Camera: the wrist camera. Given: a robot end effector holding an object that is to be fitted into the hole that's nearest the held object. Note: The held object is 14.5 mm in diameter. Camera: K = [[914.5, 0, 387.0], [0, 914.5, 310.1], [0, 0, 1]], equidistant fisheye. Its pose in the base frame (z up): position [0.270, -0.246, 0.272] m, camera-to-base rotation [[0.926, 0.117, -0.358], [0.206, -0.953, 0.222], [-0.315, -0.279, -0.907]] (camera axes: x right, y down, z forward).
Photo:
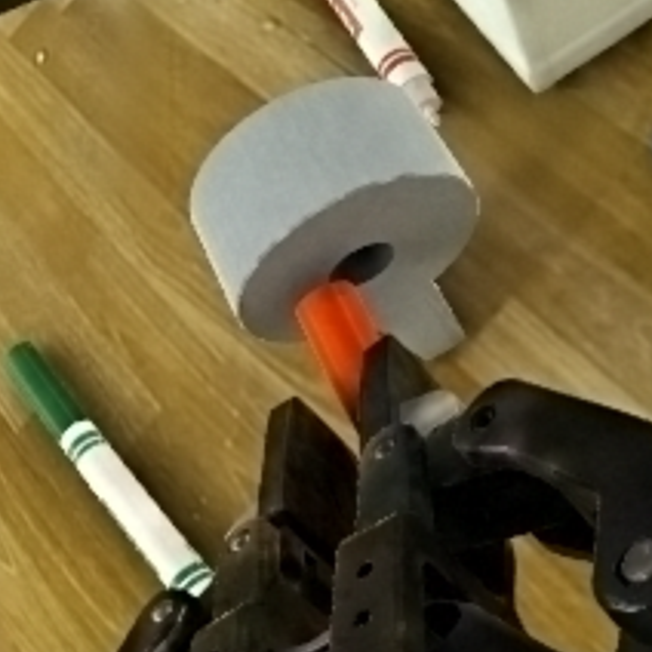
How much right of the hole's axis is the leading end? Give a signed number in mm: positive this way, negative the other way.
-11
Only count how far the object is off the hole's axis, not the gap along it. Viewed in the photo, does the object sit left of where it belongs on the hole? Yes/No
Yes
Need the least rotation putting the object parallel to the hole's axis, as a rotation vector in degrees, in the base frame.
[-3, -2, 1]
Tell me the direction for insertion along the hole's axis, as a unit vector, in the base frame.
[-0.65, 0.76, 0.00]
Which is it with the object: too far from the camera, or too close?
Too close to the camera, 5 mm.
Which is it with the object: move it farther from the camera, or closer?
Move it farther from the camera, 5 mm.
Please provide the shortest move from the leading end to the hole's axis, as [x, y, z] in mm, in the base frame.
[7.8, 6.7, -7.0]
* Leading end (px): (323, 298)
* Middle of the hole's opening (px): (362, 266)
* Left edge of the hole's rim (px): (330, 283)
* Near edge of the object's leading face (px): (317, 287)
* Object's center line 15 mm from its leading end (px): (352, 354)
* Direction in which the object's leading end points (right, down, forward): [-0.45, -0.83, 0.34]
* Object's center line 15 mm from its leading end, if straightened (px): (352, 352)
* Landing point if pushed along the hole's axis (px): (314, 280)
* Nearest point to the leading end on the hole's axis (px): (372, 283)
